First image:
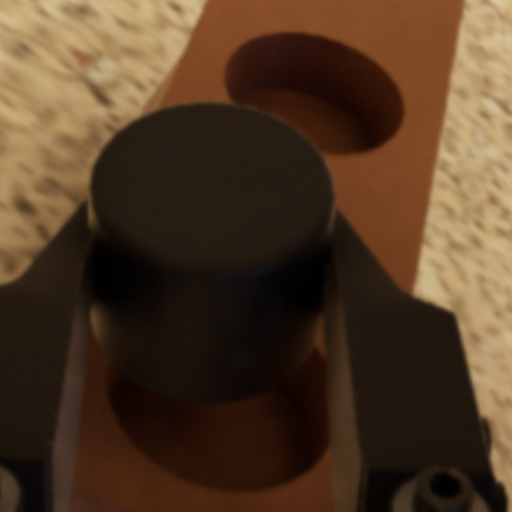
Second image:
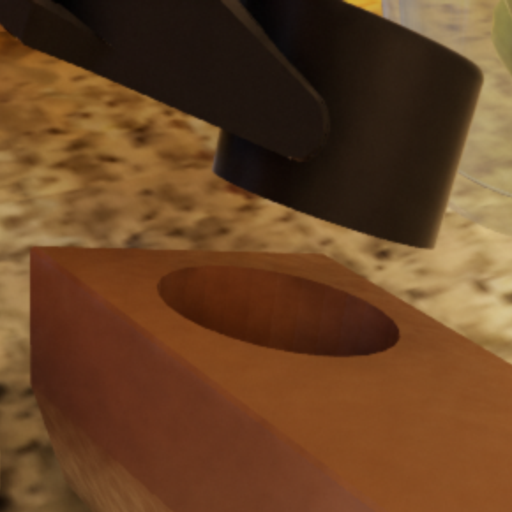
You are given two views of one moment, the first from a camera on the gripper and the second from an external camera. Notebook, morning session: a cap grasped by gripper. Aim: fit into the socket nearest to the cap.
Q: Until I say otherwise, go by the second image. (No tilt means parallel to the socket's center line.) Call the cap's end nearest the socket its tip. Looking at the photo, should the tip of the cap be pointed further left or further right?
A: It should be pointed further right.
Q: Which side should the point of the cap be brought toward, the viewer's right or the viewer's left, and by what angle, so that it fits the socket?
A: The viewer's right, 5°
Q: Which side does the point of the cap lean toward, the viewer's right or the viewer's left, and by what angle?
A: The viewer's left, 5°
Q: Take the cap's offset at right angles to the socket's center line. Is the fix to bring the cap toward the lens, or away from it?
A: Toward the lens, 3.5 mm.
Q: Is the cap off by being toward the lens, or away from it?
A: Away from the lens, 3.5 mm.
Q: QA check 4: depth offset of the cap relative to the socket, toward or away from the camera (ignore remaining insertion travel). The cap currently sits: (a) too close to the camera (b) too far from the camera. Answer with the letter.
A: b
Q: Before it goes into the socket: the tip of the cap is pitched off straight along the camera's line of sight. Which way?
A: Toward the lens
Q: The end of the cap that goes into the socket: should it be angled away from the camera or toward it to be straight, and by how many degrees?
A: Away from the camera, 7°
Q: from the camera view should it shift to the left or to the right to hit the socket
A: to the left
